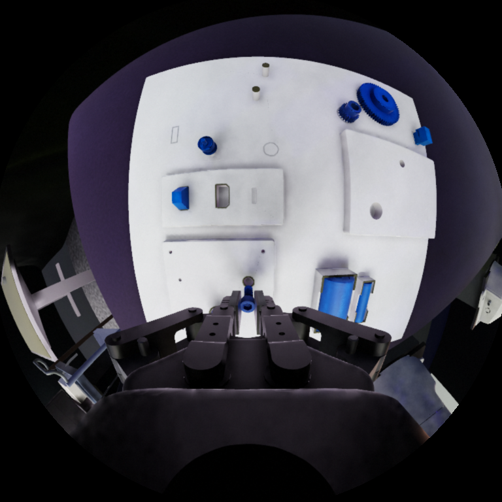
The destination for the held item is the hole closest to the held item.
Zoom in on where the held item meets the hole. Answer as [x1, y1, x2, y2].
[190, 240, 290, 340]
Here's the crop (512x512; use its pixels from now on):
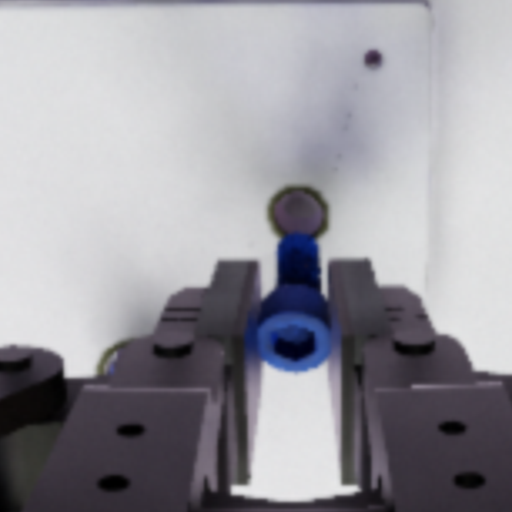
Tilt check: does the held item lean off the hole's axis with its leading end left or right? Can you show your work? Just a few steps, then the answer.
Leading end at x=298, y=249
20 mm back along its center line: x=295, y=313
If it were straight, that would be at x=292, y=298
The difference has a component of 4.4 px right
At about 6.14 px/mm, that's 4.4 / 6.14 = 0.7 mm
Its back end leans asin(0.7 / 20) = 2° that way, so its leading end points left
=> Left
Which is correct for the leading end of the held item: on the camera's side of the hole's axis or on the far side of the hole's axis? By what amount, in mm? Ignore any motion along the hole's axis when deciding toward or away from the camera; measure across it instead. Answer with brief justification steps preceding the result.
Leading end at x=298, y=249, hole at x=299, y=215
Gap along the axis ≈ 3.8 mm
Pushed straight in, it lands at x=298, y=240
Its miss has a component of 25.1 px away from the camera
Scale that way ≈ 4.93 px/mm
Offset = 25.1 / 4.93 = 5.1 mm
=> Far side, 5.1 mm
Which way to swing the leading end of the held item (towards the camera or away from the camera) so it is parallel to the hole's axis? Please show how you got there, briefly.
Leading end at x=298, y=249
20 mm back along its center line: x=295, y=313
If it were straight, that would be at x=292, y=298
The difference has a component of 14.5 px away from the camera
At about 5.36 px/mm, that's 14.5 / 5.36 = 2.7 mm
Its back end leans asin(2.7 / 20) = 8° that way, so its leading end points towards the camera
=> Away
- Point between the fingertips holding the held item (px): x=294, y=331
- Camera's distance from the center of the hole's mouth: 16.9 cm
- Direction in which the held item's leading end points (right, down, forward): [0.01, -0.34, 0.94]
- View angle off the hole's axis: 22 degrees
